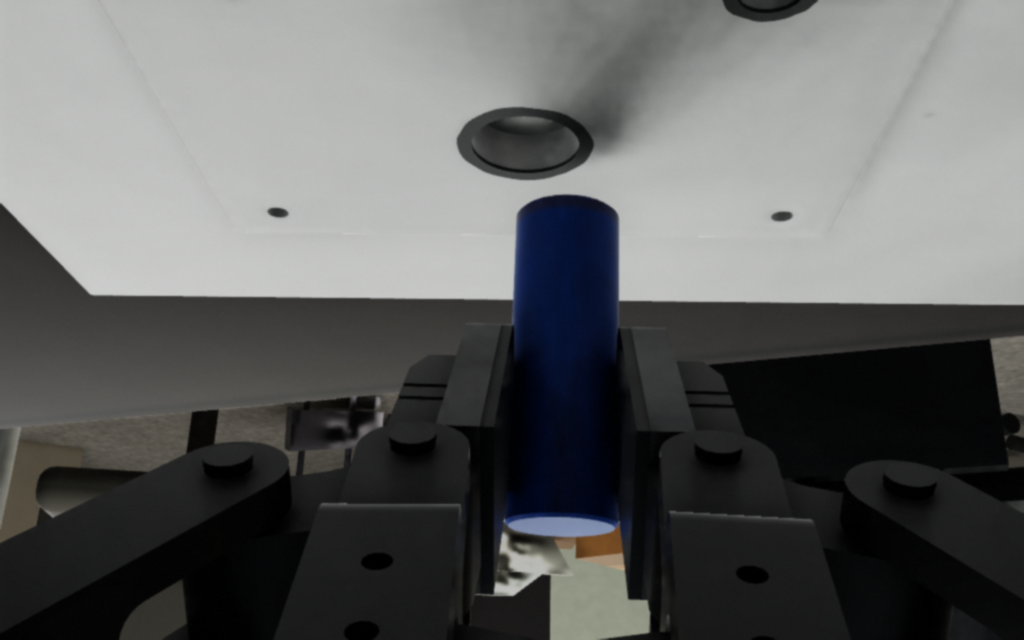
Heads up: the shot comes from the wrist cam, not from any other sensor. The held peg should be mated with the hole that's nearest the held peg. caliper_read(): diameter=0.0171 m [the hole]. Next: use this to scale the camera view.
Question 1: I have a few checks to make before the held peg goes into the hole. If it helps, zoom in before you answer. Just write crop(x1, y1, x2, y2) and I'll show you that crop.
crop(260, 20, 870, 630)
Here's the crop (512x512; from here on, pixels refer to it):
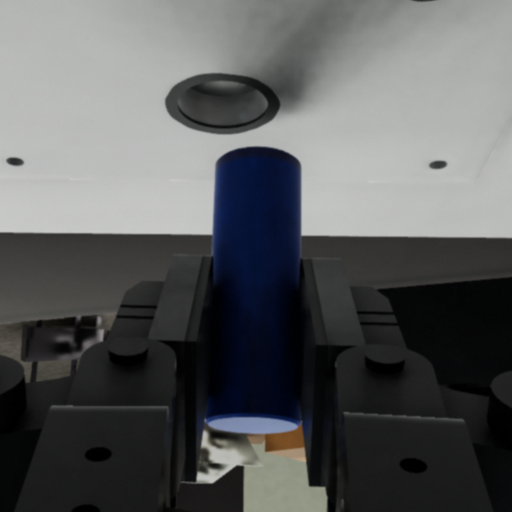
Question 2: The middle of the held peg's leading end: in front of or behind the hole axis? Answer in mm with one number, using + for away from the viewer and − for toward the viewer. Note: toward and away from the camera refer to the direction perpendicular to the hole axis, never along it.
3.3
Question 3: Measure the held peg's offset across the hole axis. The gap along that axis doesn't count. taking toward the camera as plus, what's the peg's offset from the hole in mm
-3.3 mm
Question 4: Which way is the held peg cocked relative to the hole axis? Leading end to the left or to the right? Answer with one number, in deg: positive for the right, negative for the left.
1
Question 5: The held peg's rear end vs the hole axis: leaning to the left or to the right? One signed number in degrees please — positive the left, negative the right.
1
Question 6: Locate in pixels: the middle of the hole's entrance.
(222, 105)
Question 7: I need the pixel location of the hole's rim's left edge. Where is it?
(177, 105)
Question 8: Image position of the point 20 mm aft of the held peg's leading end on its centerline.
(256, 264)
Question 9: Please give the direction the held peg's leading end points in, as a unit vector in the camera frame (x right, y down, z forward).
[0.04, -0.93, 0.36]
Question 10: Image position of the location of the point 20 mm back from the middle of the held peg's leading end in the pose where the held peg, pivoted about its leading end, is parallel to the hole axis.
(257, 264)
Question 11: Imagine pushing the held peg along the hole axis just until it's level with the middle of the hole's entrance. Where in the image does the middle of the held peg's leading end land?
(258, 115)
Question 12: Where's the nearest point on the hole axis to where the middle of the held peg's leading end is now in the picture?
(221, 156)
